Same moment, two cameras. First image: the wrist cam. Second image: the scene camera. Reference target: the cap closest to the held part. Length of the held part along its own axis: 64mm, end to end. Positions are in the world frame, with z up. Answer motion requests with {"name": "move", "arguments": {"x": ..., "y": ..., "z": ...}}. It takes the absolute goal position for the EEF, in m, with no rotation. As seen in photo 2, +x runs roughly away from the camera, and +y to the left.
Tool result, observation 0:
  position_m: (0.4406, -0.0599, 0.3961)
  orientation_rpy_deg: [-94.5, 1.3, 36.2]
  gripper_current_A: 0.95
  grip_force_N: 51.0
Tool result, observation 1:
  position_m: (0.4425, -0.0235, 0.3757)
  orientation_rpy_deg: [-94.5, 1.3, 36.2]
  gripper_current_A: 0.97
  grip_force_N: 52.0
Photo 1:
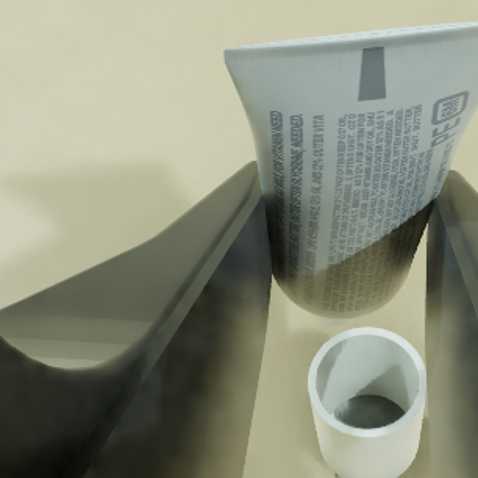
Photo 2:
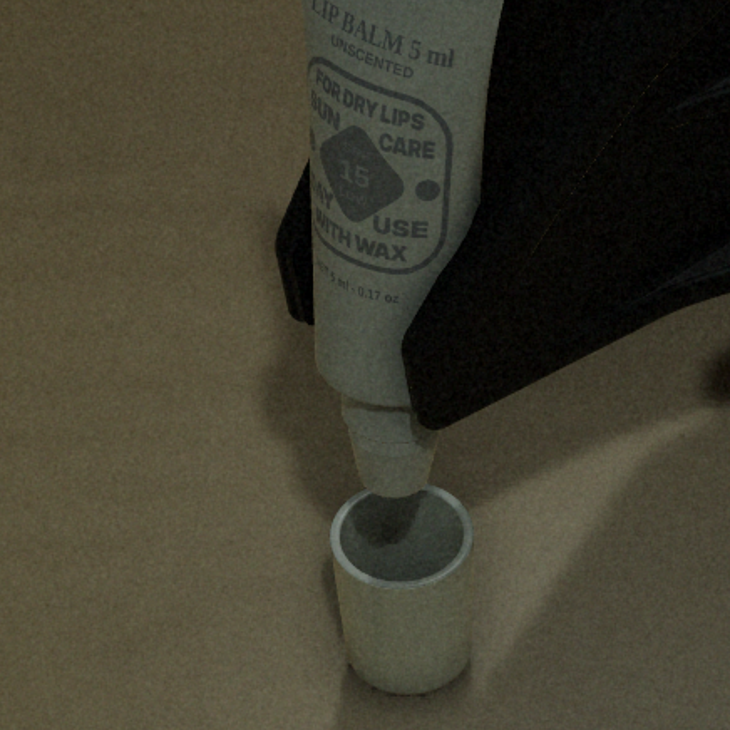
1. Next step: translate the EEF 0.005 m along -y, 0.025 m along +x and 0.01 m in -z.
{"name": "move", "arguments": {"x": 0.4675, "y": -0.0285, "z": 0.3657}}

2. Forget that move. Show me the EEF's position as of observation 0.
(0.4406, -0.0599, 0.3961)

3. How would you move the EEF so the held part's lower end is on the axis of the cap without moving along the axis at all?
{"name": "move", "arguments": {"x": 0.4480, "y": -0.0238, "z": 0.3757}}
